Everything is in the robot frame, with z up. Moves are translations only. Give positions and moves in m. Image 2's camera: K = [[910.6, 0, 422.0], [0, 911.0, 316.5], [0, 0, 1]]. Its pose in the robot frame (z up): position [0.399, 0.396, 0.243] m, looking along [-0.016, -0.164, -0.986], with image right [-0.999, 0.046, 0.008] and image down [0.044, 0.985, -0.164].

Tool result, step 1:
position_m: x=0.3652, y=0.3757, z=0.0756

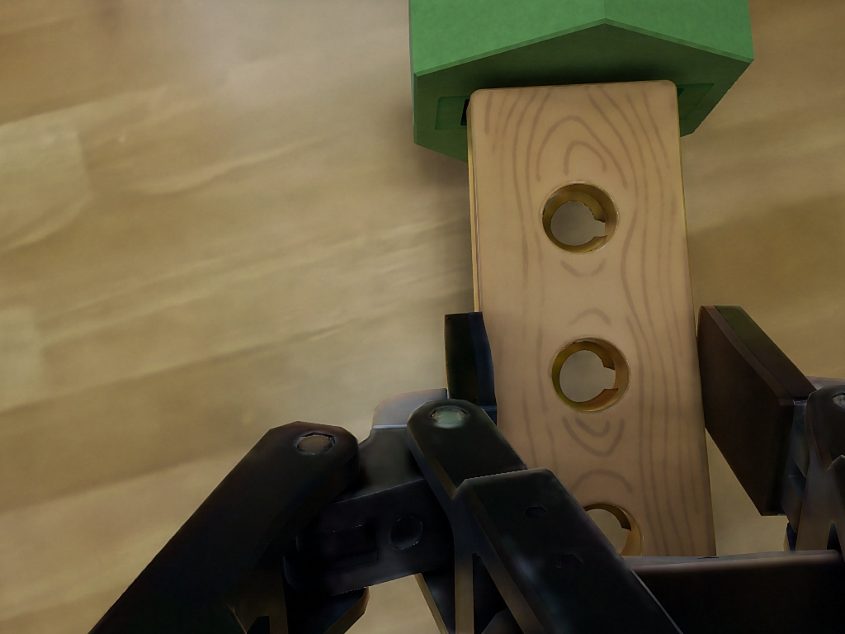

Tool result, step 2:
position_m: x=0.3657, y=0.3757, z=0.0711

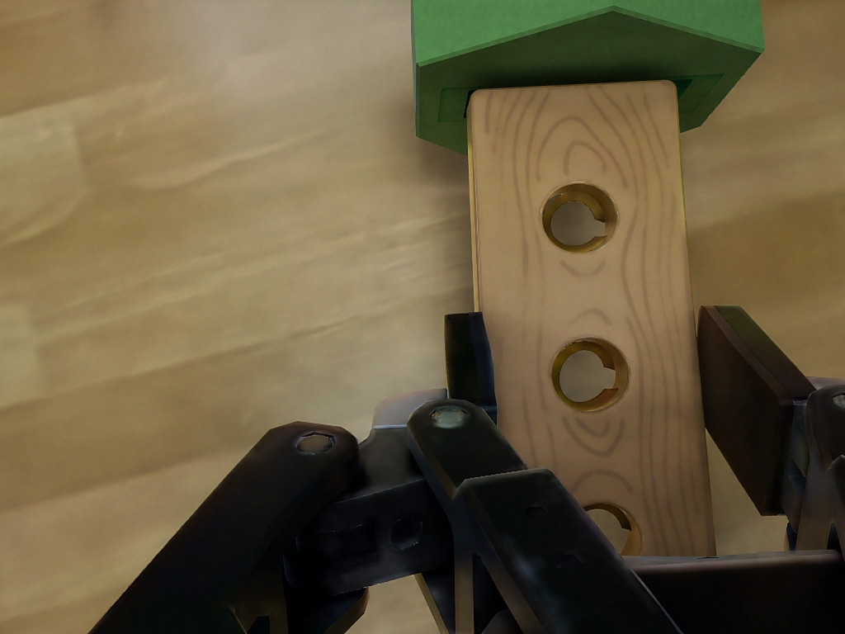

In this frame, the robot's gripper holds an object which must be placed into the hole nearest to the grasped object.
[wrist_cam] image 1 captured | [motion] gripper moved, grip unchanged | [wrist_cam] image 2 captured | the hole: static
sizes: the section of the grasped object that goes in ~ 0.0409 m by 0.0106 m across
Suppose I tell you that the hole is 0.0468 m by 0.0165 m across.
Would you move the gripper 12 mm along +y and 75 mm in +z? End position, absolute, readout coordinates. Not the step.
x=0.3657, y=0.3877, z=0.1461
